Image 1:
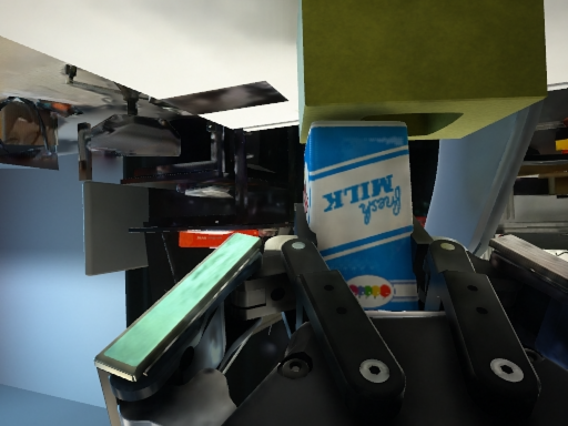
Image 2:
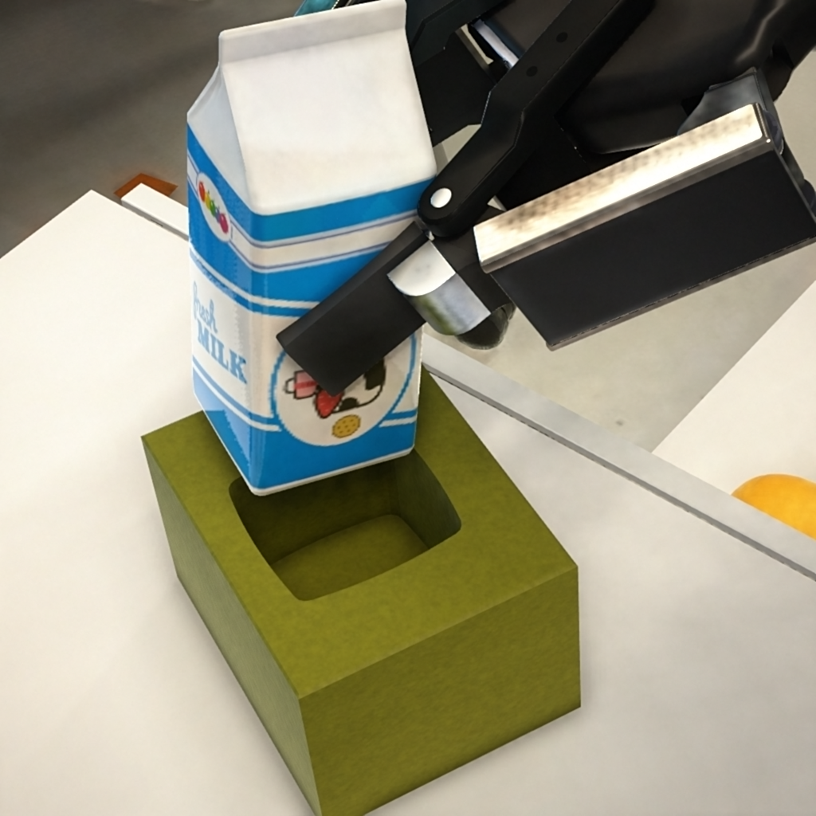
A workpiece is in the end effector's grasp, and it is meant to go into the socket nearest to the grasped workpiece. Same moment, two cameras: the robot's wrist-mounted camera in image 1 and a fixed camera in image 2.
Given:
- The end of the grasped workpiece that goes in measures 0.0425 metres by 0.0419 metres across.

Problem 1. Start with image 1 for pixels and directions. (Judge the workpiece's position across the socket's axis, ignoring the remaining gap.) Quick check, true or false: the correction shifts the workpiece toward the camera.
False
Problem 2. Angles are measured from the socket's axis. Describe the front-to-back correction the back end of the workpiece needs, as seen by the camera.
Leaning away from the camera
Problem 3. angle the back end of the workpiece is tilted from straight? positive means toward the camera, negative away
+9°
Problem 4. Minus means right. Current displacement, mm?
21.9 mm
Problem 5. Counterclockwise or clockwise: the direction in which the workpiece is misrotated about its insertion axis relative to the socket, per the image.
clockwise
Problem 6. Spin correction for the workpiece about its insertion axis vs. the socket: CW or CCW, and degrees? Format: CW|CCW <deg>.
CCW 2
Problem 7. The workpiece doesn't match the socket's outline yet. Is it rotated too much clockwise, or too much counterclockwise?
It's rotated too much clockwise.
